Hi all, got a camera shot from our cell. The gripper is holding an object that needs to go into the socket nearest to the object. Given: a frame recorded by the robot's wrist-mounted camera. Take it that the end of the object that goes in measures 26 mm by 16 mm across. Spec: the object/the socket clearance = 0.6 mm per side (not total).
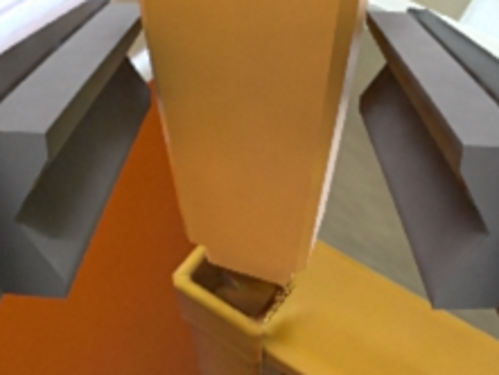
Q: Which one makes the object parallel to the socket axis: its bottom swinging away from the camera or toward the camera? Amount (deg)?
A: 7° toward
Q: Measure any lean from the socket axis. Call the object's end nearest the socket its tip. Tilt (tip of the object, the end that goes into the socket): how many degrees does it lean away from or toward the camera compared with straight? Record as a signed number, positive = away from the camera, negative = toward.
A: 7°
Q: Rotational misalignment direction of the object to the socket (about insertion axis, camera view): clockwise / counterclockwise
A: counterclockwise
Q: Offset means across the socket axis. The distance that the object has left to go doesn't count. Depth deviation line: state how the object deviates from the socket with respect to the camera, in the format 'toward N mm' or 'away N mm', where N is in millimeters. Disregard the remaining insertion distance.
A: toward 4.4 mm
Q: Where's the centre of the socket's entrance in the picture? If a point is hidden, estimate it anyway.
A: [233, 280]
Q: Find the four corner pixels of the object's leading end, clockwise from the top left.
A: [222, 214], [304, 238], [289, 287], [204, 260]
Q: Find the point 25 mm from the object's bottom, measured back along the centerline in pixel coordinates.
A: [255, 213]
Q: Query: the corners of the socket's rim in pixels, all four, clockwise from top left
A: [216, 242], [282, 282], [252, 321], [186, 278]
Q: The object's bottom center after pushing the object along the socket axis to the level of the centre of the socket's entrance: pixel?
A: [254, 291]
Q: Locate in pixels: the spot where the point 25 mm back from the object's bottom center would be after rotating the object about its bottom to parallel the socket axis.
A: [254, 202]
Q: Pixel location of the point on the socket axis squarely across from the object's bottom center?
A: [231, 237]
